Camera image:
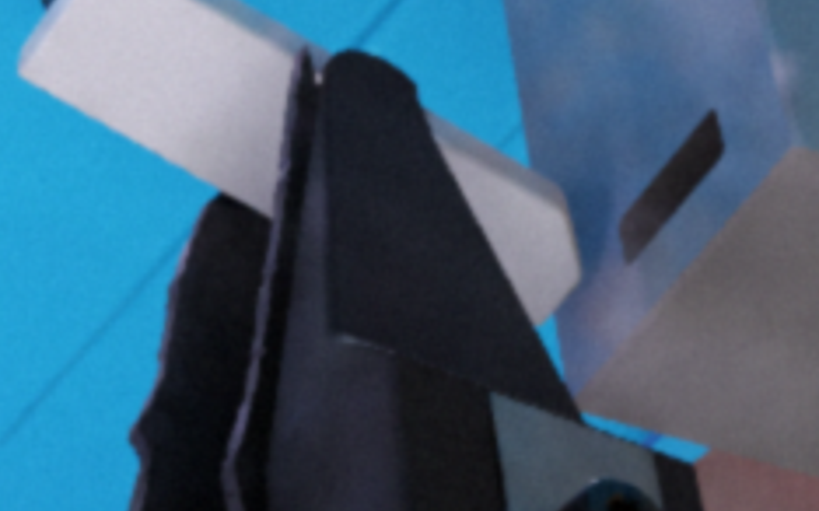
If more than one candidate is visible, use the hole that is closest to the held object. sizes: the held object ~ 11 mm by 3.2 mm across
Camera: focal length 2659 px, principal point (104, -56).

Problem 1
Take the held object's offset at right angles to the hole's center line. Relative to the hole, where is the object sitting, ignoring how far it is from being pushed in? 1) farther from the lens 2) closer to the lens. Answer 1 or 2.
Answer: 1

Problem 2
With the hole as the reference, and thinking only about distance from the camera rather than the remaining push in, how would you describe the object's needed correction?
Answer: Closer to the camera

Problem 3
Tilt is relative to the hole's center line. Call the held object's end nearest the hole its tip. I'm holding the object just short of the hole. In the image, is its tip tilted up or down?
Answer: Down

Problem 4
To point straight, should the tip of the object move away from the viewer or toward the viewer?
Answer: away

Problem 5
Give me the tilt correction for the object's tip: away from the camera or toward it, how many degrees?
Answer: Away from the camera, 4°

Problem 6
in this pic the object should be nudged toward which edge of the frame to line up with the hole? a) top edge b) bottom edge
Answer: a

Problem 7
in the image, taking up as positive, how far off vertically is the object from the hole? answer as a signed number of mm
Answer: -7.8 mm

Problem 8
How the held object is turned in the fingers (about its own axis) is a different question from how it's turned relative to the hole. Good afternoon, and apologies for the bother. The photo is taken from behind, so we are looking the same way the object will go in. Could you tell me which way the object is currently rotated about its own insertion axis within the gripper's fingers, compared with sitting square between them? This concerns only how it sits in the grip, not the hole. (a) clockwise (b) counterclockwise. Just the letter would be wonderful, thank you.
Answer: b

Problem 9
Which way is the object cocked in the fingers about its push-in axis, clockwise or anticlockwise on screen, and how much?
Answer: anticlockwise, 12°

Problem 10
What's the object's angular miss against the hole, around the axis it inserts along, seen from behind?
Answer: 13 degrees counterclockwise
